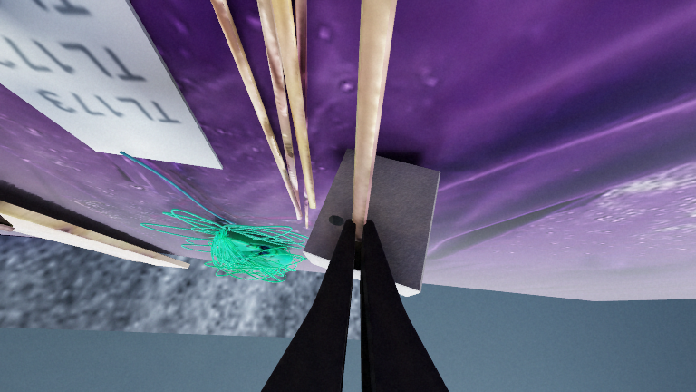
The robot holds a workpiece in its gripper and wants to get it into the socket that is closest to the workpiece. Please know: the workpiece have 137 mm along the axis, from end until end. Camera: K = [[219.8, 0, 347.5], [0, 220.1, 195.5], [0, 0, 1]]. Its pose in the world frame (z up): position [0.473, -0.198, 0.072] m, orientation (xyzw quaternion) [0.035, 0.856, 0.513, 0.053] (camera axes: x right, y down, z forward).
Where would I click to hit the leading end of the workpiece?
(357, 238)

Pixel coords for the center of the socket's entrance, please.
(336, 220)

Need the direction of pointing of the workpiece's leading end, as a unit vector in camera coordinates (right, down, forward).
[0.01, 0.52, 0.85]

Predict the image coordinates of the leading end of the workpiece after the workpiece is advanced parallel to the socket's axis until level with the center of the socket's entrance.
(357, 239)

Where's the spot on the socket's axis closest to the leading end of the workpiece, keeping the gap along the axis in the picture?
(336, 219)

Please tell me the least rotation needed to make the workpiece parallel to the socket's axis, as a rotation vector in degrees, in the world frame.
[-4, 0, 0]

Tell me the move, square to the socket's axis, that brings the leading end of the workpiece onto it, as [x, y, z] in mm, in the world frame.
[9.0, -0.9, -7.5]

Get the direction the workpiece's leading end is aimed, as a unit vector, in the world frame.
[0.11, 0.99, 0.06]

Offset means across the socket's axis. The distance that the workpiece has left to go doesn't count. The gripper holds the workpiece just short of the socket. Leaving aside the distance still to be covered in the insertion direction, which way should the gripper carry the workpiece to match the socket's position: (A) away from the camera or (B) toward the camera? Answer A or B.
A

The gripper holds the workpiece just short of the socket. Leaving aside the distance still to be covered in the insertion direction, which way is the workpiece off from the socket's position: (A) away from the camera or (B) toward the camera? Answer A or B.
B

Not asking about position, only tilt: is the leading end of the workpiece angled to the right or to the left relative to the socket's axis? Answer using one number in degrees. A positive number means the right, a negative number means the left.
-1

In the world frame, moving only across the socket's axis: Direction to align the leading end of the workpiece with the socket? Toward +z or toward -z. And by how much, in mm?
-z, 7.5 mm

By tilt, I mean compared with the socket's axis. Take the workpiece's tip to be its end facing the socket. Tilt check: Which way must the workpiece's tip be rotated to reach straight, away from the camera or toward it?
The tip must be rotated 4° away from the camera.

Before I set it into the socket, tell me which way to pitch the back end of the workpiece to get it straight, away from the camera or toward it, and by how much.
Toward the camera by 4°
